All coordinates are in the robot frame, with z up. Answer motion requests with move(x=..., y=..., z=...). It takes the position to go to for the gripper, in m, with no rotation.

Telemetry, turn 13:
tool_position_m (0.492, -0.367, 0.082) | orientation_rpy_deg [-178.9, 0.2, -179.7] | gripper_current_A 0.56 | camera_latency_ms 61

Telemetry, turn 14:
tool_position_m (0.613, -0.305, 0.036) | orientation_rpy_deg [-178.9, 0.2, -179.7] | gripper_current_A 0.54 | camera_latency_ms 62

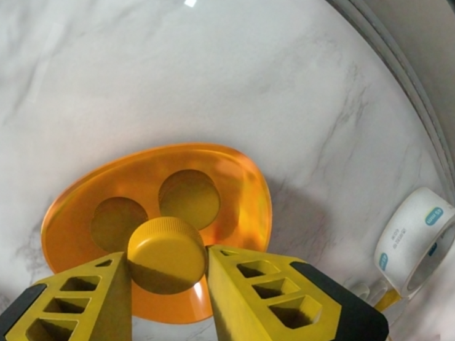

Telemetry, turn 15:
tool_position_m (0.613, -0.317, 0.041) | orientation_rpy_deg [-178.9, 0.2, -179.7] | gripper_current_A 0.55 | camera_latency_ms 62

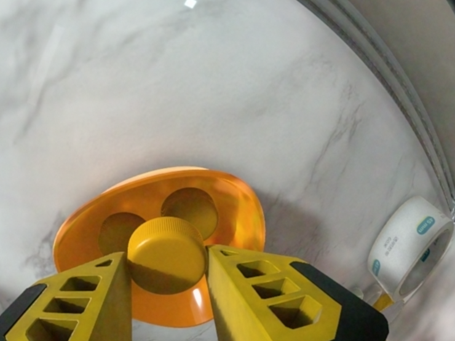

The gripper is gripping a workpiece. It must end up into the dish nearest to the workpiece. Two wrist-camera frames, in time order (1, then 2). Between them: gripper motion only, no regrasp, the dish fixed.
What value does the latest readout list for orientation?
[-178.9, 0.2, -179.7]
